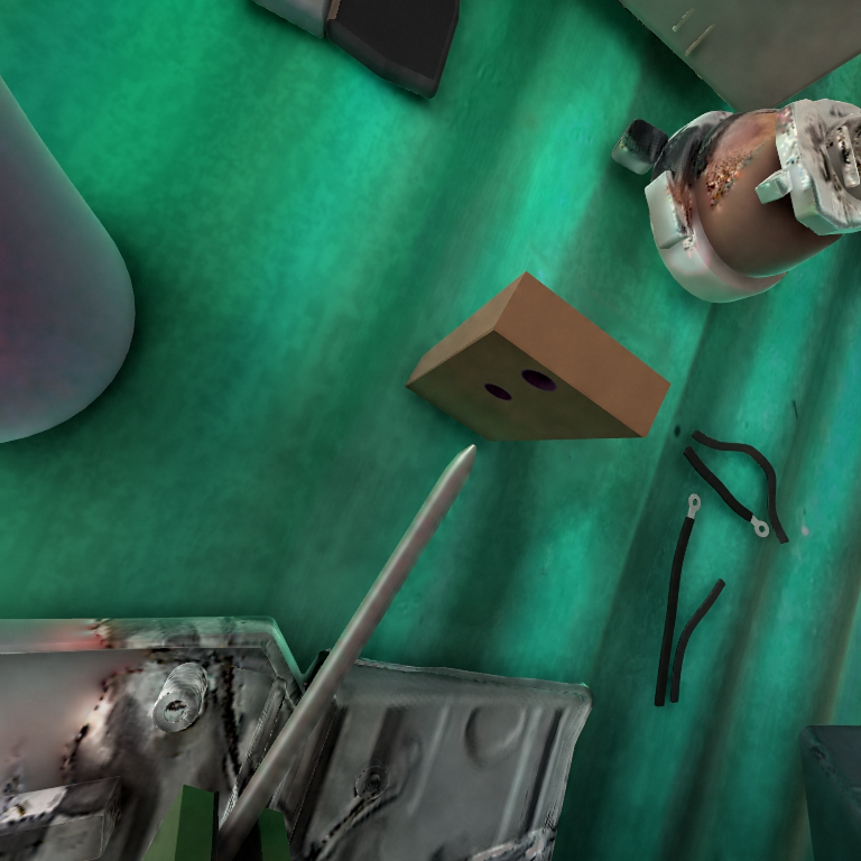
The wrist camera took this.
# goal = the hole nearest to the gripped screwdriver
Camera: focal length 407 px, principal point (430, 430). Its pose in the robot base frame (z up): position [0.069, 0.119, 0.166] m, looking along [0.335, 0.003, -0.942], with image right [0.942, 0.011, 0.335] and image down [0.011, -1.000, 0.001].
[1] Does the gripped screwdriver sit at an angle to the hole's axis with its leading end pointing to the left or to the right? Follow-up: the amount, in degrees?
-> 3 deg right
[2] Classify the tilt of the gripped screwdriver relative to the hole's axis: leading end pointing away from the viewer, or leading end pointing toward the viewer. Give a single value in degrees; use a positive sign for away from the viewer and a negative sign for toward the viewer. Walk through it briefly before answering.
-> If it were straight, the gripped screwdriver would be seen about 79° from end-on
It's seen about 84° from end-on
Its tail end leans 84 - 79 = 5° away from the viewer, so its leading end points toward the viewer
Answer: -5
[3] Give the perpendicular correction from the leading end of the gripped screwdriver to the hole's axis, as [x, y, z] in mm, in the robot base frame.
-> [5.4, -3.2, 0.6]
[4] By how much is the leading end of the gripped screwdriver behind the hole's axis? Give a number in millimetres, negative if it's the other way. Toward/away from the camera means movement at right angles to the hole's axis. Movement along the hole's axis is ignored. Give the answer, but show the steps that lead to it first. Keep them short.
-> Leading end at (474, 445), hole at (538, 380)
Gap along the axis ≈ 22.2 mm
Pushed straight in, it lands at (517, 366)
Its miss has a component of 3.6 px toward the viewer
Scale that way ≈ 1.67 px/mm
Offset = 3.6 / 1.67 = 2.2 mm
Answer: -2.2
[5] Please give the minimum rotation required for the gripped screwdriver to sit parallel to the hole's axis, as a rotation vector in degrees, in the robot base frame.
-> [-5, 3, 1]
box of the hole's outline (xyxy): [522, 370, 554, 390]
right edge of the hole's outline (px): (554, 388)
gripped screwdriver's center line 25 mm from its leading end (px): (416, 538)
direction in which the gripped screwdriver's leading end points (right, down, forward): [0.54, -0.84, 0.08]
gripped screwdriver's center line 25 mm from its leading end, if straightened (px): (421, 542)
